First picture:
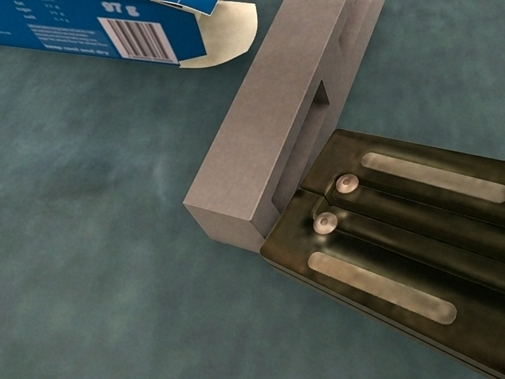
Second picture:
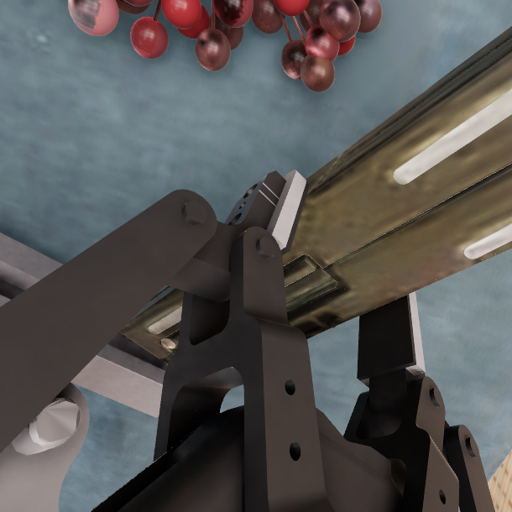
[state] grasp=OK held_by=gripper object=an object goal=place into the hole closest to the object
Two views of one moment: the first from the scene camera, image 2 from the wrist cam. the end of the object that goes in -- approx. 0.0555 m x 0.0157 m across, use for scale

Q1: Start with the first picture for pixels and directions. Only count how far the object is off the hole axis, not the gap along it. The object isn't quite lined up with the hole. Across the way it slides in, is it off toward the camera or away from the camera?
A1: toward
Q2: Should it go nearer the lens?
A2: No
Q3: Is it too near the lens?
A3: Yes
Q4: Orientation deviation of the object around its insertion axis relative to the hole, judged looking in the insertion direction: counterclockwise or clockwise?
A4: clockwise
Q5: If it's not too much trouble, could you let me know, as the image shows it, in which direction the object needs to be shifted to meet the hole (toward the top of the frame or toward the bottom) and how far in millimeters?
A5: Toward the top of the frame, 18 mm
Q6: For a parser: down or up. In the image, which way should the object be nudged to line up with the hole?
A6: up
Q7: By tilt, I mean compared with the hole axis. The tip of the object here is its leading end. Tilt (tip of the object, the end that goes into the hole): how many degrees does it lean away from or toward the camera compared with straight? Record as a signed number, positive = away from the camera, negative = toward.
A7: 13°
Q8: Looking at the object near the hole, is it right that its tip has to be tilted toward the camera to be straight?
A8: Yes
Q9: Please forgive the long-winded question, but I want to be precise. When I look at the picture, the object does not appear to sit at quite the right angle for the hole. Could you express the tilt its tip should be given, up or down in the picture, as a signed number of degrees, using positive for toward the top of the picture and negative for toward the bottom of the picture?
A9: -4°
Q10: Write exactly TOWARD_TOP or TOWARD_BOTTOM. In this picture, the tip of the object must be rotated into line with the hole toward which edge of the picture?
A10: TOWARD_BOTTOM
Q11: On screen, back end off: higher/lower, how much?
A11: Lower, 4°
